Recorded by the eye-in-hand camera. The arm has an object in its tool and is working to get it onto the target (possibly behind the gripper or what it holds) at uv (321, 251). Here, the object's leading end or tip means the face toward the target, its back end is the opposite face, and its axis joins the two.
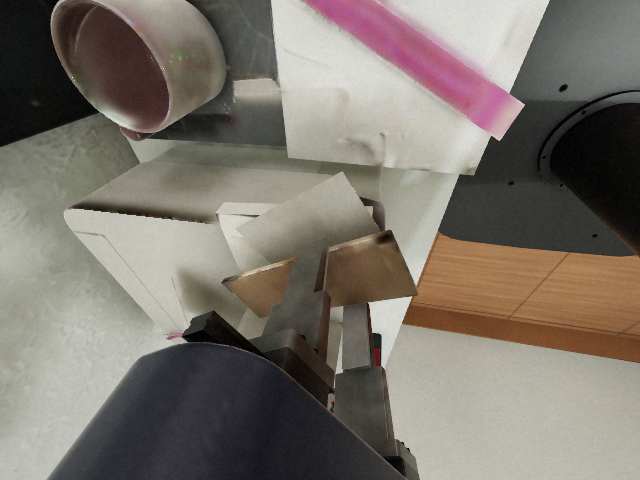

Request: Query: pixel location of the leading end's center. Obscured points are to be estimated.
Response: (310, 282)
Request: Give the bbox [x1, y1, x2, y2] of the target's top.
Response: [234, 170, 409, 300]
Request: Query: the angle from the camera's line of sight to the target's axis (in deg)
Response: 46
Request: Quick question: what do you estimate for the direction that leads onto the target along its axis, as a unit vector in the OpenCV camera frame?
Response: [0.19, -0.66, 0.72]
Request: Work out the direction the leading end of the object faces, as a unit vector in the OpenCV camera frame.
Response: [0.20, -0.61, 0.76]
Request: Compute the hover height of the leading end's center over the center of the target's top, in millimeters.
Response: 24.0
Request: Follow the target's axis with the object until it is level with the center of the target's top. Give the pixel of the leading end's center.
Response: (317, 259)
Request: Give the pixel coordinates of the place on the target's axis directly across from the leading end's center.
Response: (314, 275)
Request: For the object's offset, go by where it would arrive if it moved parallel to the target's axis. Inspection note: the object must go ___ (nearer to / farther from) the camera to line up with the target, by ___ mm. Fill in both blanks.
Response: Nearer to, 9.9 mm
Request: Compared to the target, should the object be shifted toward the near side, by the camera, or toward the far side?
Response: Toward the near side, 9.9 mm.
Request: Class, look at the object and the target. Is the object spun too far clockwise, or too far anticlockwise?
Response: clockwise
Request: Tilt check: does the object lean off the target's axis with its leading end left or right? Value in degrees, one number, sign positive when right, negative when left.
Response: 1
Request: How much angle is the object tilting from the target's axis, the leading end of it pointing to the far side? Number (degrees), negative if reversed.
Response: 3
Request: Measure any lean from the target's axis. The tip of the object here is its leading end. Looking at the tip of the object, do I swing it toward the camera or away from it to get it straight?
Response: Toward
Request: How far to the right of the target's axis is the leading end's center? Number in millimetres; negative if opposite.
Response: -1.3
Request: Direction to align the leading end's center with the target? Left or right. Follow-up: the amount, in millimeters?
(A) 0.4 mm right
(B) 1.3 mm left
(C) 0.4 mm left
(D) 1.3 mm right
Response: D
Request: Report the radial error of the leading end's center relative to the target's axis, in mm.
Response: 9.9
